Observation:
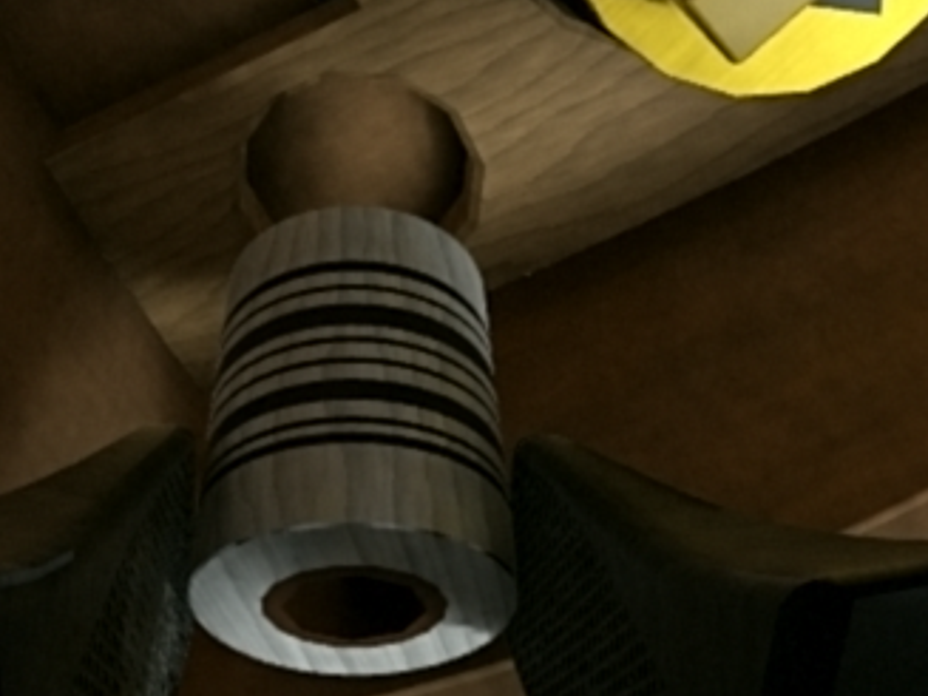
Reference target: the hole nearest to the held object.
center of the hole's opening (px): (356, 189)
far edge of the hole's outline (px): (354, 295)
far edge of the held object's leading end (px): (354, 384)
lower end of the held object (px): (355, 302)
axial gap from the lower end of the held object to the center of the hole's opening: 28.3 mm
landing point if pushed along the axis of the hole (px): (356, 202)
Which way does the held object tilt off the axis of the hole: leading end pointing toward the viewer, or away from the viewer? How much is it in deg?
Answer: 11.4° toward
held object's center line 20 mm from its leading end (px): (354, 419)
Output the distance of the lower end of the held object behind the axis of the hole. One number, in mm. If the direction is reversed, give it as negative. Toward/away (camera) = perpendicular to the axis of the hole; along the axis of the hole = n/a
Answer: 2.2
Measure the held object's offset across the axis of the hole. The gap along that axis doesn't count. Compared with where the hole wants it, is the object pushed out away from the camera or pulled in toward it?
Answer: Pushed out
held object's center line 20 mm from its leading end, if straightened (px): (354, 395)
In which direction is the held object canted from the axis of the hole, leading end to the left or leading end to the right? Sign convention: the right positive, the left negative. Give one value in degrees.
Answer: -0.2
